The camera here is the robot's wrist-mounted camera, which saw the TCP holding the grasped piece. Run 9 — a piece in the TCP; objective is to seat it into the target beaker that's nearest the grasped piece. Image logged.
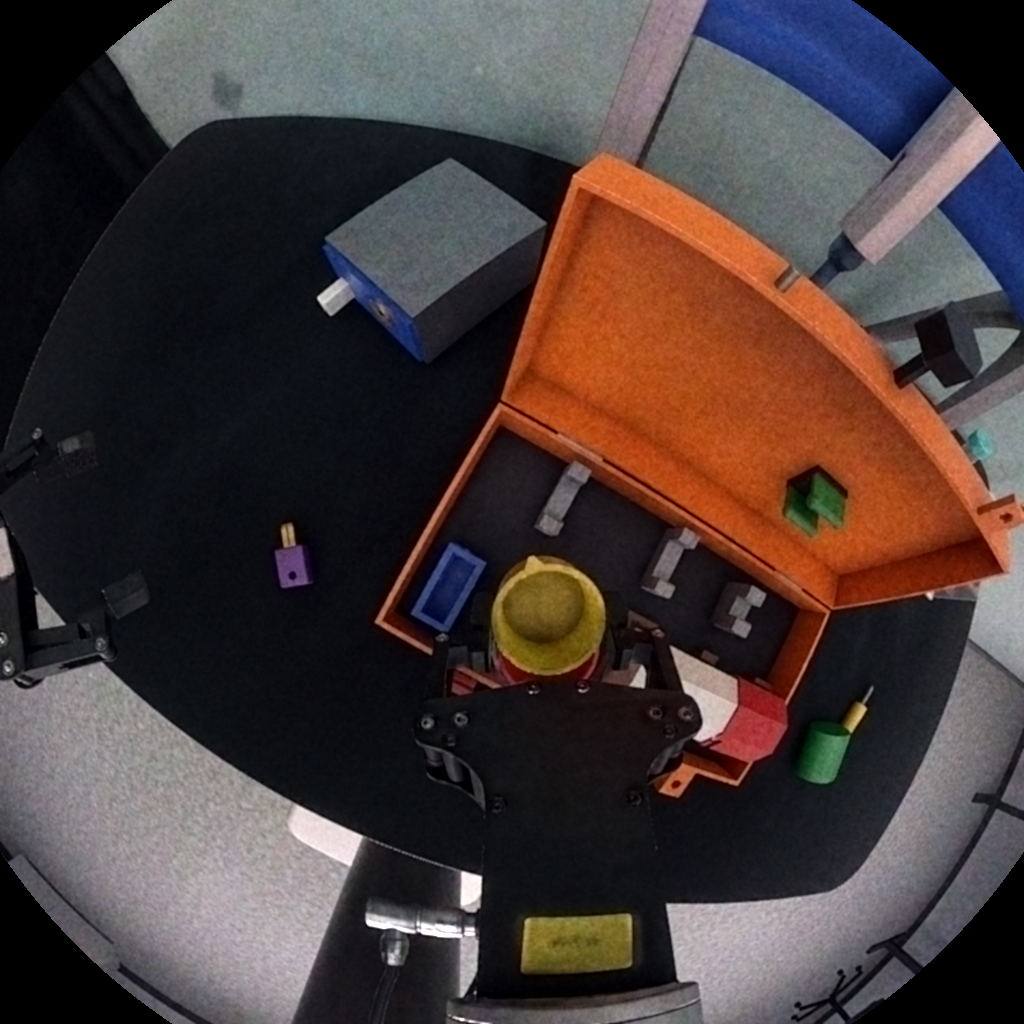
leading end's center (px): (543, 602)
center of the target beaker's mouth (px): (549, 650)
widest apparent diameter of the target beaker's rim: 93 px
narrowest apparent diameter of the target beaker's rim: 86 px
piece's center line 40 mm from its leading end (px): (548, 619)
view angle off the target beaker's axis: 17 degrees
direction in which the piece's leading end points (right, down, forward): [0.02, 0.03, 1.00]
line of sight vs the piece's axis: 11 degrees
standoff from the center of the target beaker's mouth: 8.9 mm
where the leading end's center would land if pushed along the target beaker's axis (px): (541, 600)
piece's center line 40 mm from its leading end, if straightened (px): (555, 616)
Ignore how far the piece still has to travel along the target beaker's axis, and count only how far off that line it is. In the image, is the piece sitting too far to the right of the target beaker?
No
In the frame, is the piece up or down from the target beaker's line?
It's up from the line in the frame.
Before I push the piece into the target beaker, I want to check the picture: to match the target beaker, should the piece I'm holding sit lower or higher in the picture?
lower
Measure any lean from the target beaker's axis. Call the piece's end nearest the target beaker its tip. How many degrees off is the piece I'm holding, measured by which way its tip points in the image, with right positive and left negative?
4°
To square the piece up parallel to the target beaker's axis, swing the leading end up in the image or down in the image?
down
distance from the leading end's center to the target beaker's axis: 28.7 mm
